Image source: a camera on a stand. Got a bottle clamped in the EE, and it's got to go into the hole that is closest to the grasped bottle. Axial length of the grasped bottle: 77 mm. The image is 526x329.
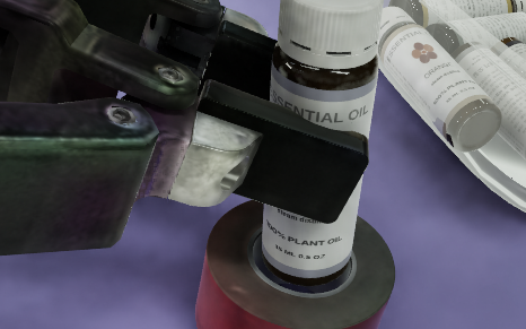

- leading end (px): (305, 257)
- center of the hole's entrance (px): (302, 256)
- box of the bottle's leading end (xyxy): [261, 228, 349, 288]
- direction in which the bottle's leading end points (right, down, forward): [-0.14, 0.77, 0.62]
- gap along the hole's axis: 2 mm
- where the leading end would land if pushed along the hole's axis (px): (304, 263)

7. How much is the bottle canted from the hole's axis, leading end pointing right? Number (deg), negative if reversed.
7

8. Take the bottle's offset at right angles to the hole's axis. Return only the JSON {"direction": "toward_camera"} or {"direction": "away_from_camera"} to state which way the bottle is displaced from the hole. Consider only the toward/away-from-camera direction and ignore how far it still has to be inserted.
{"direction": "toward_camera"}
